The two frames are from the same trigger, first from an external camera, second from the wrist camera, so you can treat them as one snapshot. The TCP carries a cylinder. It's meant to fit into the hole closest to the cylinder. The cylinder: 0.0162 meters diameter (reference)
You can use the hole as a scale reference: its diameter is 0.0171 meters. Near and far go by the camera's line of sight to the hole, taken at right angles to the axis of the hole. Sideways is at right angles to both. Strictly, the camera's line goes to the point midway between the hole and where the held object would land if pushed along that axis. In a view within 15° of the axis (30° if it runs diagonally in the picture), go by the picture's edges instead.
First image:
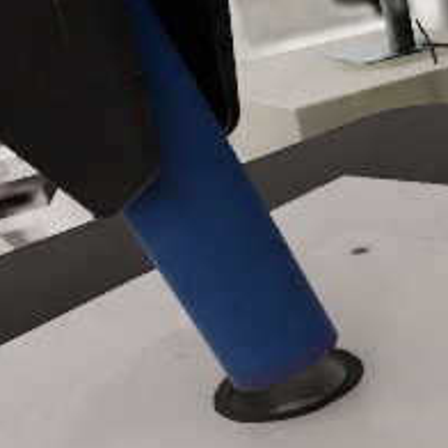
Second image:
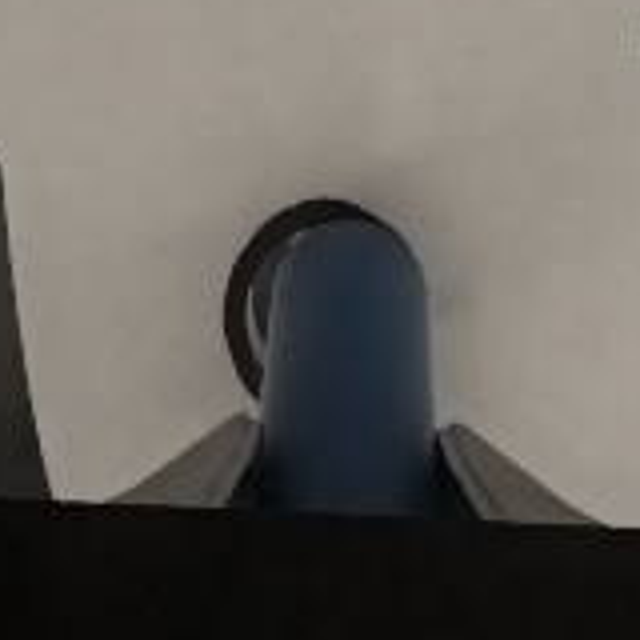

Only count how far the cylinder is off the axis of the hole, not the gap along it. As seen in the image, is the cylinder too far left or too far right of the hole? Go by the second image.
Too far right
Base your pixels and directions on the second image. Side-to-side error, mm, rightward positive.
2.6 mm
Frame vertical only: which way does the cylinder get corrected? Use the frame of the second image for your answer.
Toward the bottom
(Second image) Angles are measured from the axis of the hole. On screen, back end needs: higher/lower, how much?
Higher, 15°
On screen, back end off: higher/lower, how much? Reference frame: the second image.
Lower, 15°
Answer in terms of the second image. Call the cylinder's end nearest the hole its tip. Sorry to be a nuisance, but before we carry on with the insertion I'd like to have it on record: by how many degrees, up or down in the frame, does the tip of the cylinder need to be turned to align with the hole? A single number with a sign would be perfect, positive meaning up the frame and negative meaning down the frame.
-15°
